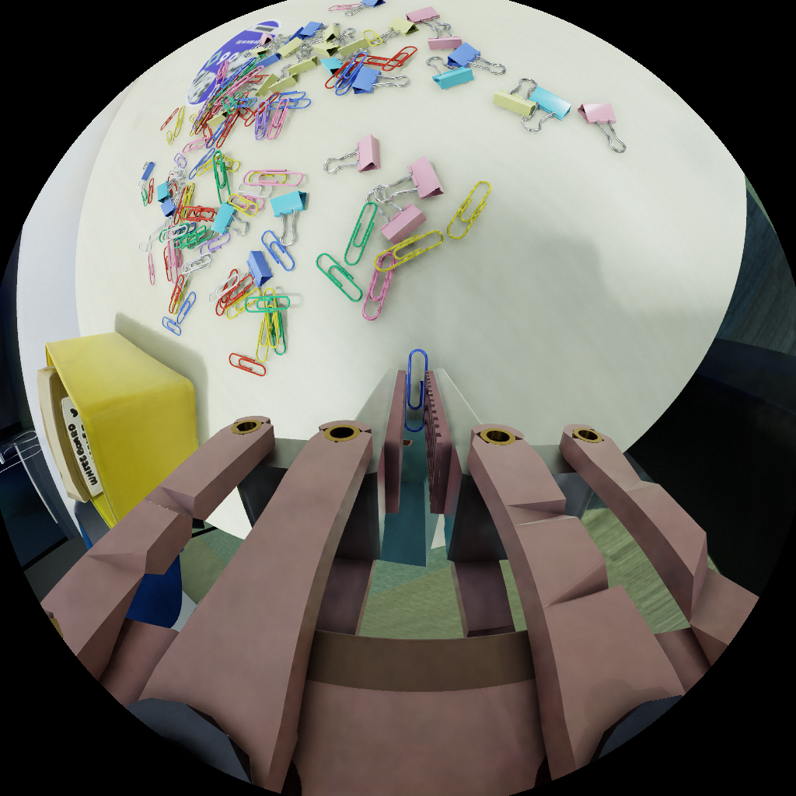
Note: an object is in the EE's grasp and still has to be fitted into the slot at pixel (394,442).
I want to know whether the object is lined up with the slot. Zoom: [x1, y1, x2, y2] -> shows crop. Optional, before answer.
[340, 350, 470, 480]
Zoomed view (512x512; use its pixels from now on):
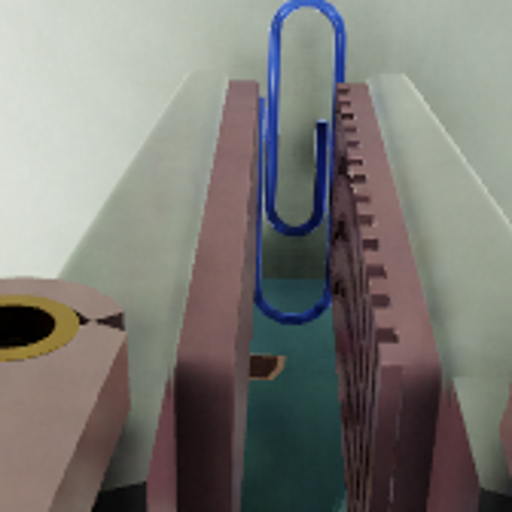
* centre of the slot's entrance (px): (214, 364)
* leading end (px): (291, 324)
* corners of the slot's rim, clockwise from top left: (162, 350), (282, 357), (270, 378), (145, 371)
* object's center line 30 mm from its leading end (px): (299, 32)
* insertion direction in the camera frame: [0.07, 0.96, 0.26]
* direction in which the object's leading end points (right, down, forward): [-0.01, 0.96, 0.28]
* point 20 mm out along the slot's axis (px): (200, 179)
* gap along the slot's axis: 4.1 mm
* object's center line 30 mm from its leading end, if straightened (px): (275, 32)
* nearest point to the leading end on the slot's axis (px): (211, 328)

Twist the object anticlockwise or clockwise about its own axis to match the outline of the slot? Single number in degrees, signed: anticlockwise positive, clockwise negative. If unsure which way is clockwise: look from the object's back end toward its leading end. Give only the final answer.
-10

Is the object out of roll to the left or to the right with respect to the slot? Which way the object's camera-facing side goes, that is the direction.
right

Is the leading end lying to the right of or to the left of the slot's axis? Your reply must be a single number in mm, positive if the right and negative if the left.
8.2

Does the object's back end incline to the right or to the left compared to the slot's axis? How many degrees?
right, 4°

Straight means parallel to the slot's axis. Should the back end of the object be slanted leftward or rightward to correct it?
It should be slanted leftward.

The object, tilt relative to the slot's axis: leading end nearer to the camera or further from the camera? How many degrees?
further, 1°
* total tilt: 5°
